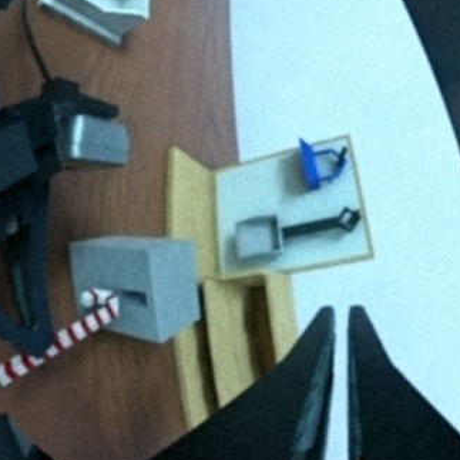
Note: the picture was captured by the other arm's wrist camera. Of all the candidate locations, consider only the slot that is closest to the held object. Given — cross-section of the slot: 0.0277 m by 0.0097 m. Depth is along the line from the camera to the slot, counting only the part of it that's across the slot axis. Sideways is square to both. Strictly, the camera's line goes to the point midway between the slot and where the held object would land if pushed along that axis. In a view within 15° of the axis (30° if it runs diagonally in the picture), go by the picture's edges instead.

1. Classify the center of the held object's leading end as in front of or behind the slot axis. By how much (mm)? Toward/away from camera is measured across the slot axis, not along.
Behind, 13.8 mm
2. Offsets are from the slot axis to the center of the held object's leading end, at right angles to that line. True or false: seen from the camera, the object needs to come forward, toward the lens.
True
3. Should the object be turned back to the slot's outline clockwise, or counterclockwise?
counterclockwise
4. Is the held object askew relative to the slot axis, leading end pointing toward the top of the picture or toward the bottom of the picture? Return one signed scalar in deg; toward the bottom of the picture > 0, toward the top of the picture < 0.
-5
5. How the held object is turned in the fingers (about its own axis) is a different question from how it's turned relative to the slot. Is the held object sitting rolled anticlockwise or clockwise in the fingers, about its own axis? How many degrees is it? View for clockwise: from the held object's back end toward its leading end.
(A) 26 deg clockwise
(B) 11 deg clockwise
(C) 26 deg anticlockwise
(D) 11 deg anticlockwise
A
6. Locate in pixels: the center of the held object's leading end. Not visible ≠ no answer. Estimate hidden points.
(113, 298)
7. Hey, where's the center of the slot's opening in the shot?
(131, 297)
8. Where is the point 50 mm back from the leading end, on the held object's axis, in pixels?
(56, 328)
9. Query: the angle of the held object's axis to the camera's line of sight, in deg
52 deg
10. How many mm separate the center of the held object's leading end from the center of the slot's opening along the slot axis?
3.1 mm
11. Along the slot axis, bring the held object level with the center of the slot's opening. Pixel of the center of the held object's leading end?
(116, 297)
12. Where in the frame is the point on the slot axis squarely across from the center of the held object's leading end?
(127, 298)
